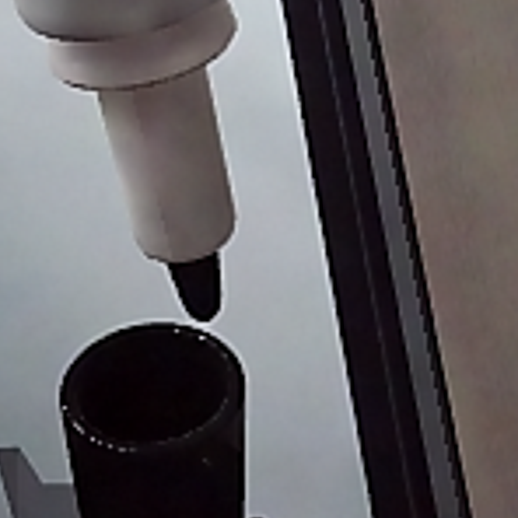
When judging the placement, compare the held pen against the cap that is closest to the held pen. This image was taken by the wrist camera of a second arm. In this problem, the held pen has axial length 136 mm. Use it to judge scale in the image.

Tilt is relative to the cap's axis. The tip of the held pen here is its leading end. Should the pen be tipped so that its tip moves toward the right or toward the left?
Its tip should move toward the left.

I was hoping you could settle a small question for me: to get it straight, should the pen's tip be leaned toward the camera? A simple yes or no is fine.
No

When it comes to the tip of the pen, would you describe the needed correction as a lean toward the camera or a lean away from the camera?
Away

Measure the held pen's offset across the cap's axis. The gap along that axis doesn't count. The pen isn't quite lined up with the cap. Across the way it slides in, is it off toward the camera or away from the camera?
toward

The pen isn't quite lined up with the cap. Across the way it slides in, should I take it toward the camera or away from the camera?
away

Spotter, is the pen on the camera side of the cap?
Yes

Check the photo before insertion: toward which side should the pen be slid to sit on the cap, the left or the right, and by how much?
The left, 4.3 mm
